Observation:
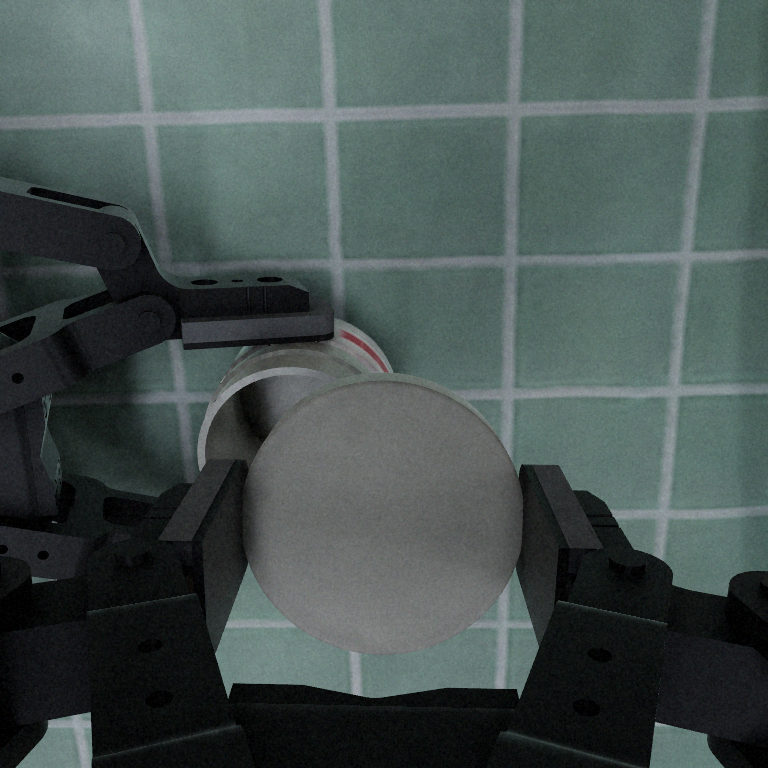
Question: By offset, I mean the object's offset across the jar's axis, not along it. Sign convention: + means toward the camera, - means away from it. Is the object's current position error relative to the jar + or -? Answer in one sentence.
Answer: The error is +.
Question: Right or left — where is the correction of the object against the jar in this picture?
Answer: Left
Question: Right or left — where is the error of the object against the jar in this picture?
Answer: Right
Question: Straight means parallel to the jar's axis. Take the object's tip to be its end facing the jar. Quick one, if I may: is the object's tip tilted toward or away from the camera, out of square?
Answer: Away
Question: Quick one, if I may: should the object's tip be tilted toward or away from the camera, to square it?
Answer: Toward
